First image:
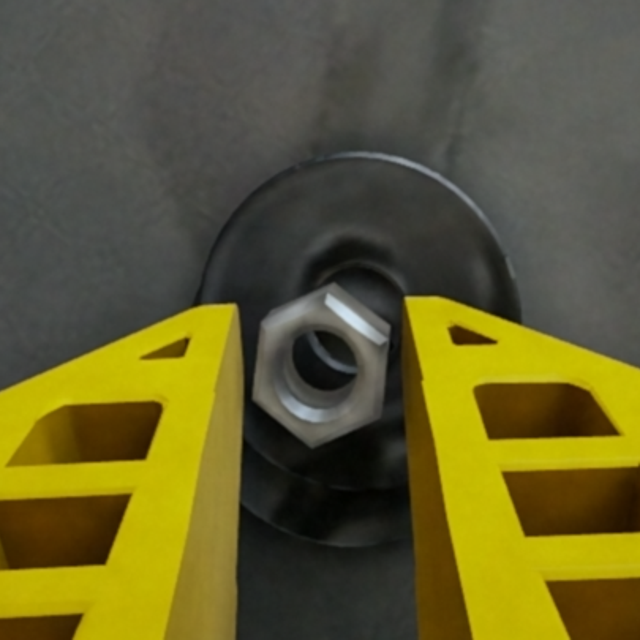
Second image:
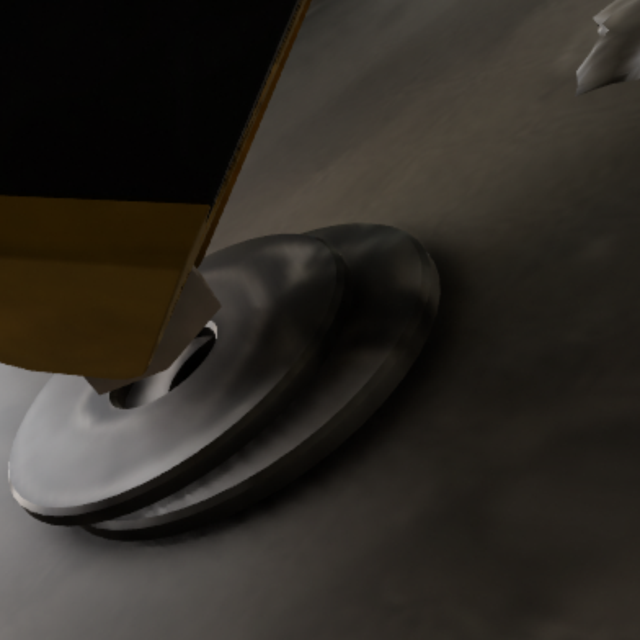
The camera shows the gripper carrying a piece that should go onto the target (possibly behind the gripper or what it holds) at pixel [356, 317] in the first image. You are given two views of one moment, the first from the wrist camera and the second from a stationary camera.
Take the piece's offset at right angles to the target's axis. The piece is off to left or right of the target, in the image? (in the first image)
Left

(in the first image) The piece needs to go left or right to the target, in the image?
Right

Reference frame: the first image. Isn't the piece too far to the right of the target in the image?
No

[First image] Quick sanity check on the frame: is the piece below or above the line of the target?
Below

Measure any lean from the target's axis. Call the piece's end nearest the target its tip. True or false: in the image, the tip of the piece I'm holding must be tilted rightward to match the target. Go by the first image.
False

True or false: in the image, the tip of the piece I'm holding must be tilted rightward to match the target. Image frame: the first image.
False
